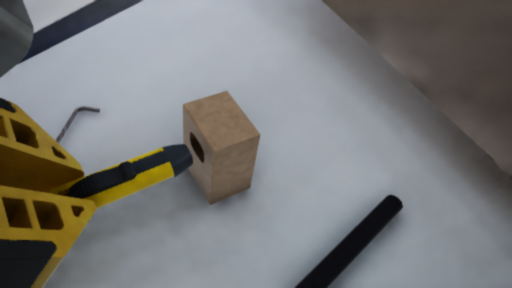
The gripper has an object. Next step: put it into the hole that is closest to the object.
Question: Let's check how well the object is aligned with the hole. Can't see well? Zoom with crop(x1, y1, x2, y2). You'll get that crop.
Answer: crop(70, 50, 270, 250)
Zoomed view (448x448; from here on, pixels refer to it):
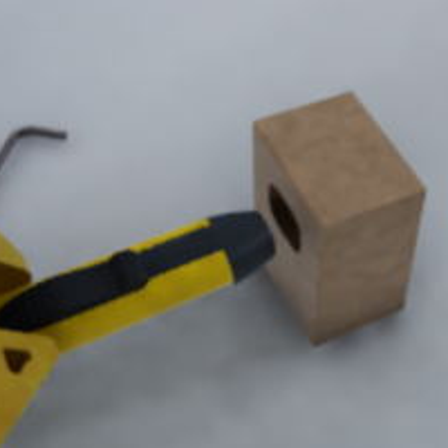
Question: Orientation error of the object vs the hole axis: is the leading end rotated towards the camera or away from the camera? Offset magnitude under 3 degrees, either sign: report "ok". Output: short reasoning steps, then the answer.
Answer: If it were straight, the object would be seen about 75° from end-on
It's seen about 80° from end-on
Its back end leans 80 - 75 = 5° away from the camera, so its leading end points towards the camera
Answer: Towards
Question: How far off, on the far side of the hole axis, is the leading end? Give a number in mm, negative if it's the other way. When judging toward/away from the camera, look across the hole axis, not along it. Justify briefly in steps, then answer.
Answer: Leading end at [267, 232], hole at [284, 218]
Gap along the axis ≈ 6.7 mm
Pushed straight in, it lands at [298, 221]
Its miss has a component of 11.9 px towards the camera
Scale that way ≈ 1.41 px/mm
Offset = 11.9 / 1.41 = 8.4 mm
Answer: -8.4
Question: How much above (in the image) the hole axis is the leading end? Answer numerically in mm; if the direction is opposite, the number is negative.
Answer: -1.6
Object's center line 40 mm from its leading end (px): [69, 311]
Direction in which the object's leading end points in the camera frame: [0.87, -0.36, 0.33]
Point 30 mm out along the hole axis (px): [147, 267]
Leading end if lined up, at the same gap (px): [255, 228]
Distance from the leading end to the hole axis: 8.6 mm
